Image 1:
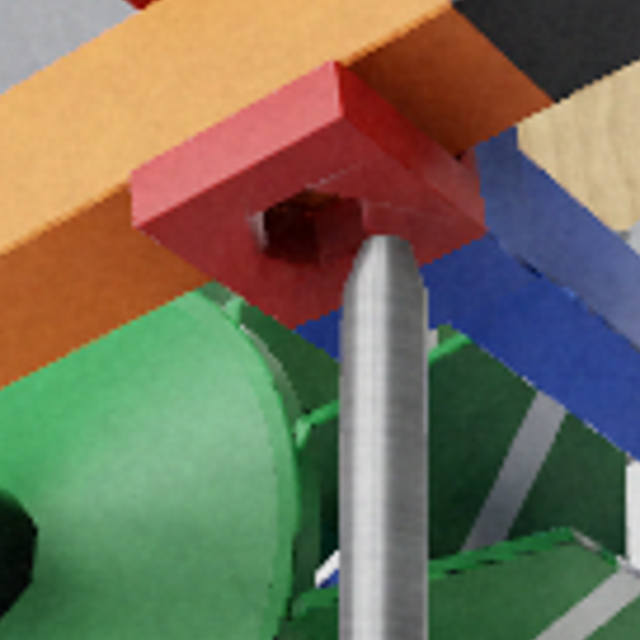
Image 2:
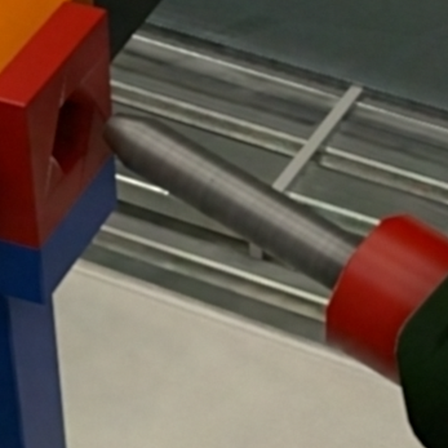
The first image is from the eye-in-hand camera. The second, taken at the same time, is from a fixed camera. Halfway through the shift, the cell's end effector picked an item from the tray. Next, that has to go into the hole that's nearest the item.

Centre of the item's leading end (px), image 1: (385,241)
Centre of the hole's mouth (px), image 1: (313,231)
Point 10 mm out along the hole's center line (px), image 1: (328,353)
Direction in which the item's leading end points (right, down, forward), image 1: [0.00, -0.99, 0.14]
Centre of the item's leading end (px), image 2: (110,125)
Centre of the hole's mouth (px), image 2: (73,128)
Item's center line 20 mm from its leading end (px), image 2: (266,217)
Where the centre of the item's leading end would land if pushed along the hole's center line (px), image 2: (93,121)
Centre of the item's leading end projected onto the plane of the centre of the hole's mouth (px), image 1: (382,218)
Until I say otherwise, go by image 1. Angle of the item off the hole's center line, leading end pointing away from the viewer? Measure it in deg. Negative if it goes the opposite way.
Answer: -14
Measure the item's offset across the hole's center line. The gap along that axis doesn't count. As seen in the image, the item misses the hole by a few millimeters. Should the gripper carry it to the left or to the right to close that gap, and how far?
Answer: To the left, 4.9 mm
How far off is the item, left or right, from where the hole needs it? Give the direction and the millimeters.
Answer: 4.9 mm right
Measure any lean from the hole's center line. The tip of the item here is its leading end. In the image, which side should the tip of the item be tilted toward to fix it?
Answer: Left
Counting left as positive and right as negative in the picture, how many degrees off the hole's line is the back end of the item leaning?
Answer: 8°
